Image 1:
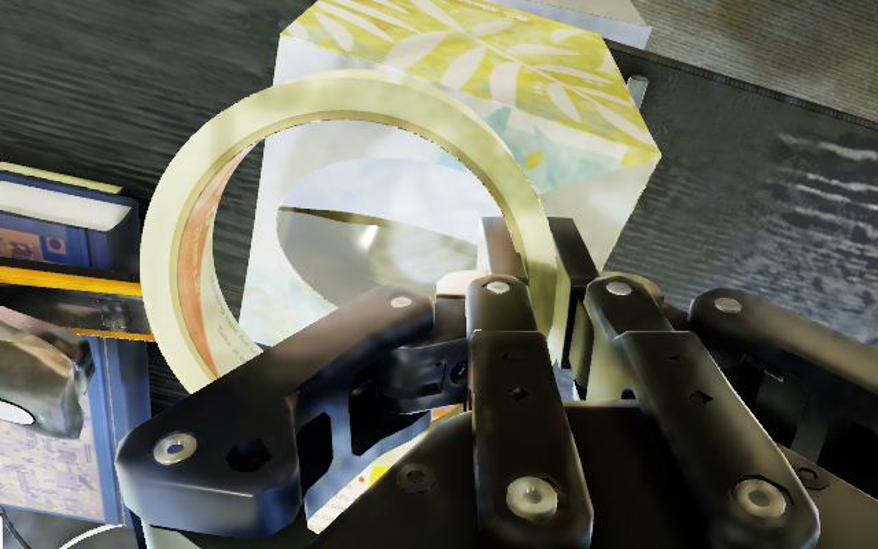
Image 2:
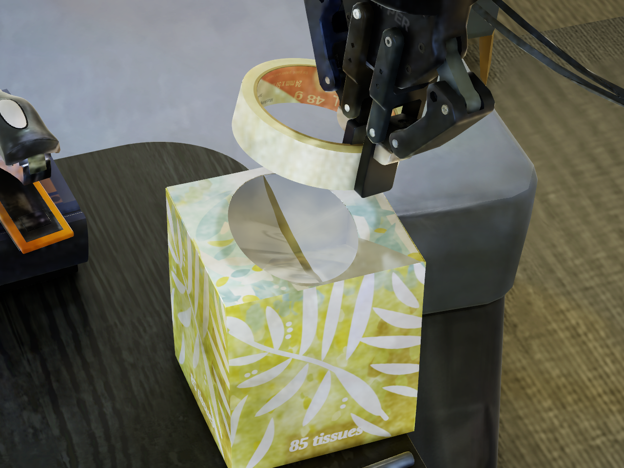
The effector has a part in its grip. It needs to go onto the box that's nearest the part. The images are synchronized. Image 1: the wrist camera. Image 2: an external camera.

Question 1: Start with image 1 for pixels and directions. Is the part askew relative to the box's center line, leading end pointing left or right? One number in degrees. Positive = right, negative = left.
-1
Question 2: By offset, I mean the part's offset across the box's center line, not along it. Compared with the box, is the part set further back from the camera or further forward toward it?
Further forward
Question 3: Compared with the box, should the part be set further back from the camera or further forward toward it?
Further back
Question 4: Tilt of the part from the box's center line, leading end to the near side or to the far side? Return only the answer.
Far side
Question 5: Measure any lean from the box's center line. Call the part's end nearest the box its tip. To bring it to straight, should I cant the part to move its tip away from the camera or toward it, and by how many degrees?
Tip toward the camera, 15°
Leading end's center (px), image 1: (360, 257)
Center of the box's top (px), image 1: (422, 257)
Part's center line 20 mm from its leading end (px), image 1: (351, 286)
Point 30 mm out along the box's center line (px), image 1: (411, 314)
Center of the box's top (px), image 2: (292, 223)
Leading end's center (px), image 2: (315, 141)
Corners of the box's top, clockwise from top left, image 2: (166, 185), (353, 146), (425, 263), (225, 308)
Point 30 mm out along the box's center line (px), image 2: (292, 179)
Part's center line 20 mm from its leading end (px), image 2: (324, 110)
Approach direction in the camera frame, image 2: [0.00, 0.78, 0.62]
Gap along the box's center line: 38.0 mm
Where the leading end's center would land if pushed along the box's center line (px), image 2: (315, 196)
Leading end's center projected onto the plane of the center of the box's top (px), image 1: (382, 190)
